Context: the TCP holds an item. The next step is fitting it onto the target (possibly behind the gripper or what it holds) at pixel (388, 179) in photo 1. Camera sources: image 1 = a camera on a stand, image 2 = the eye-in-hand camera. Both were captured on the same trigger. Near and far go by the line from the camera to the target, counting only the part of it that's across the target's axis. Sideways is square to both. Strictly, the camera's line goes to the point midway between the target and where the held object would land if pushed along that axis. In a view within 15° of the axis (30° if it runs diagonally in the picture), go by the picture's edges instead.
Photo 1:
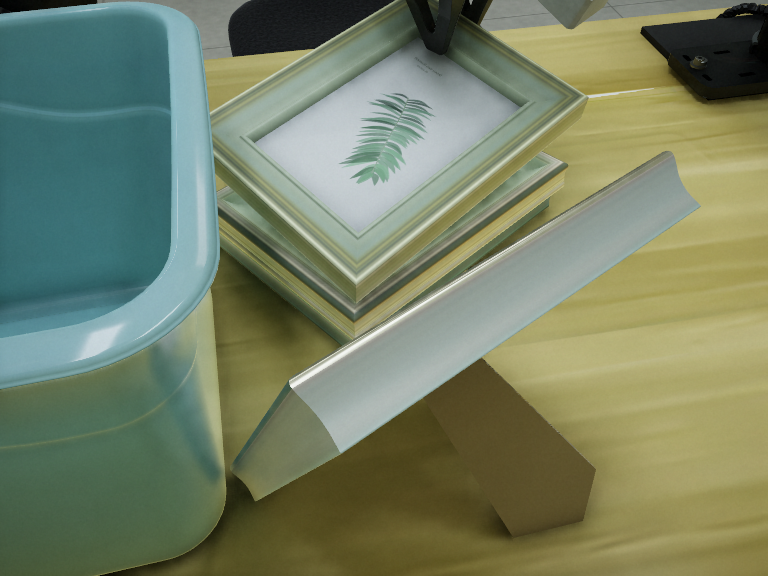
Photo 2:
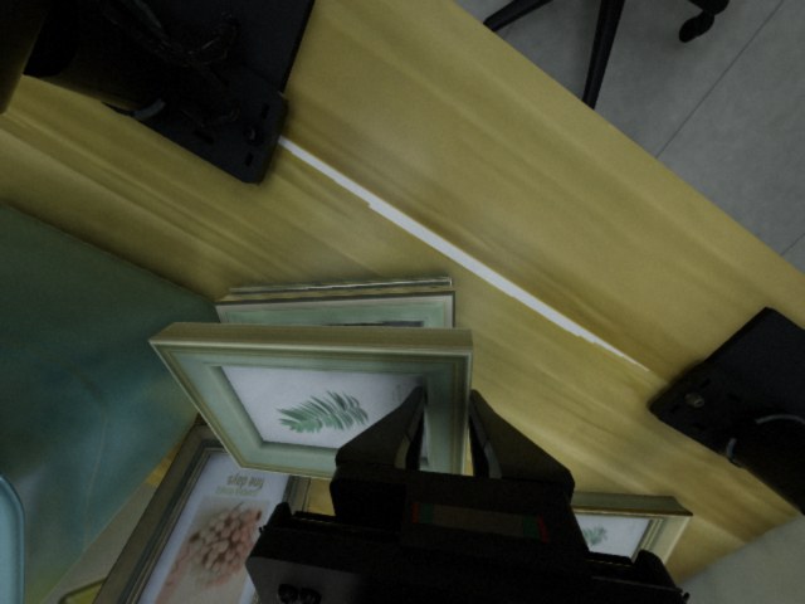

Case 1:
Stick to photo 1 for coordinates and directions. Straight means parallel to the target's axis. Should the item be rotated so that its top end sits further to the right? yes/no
no
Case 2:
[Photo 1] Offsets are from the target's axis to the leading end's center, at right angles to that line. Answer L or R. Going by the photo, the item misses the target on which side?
R
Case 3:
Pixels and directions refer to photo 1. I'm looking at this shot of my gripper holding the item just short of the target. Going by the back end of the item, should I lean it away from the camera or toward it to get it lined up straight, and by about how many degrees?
Away from the camera, 13°
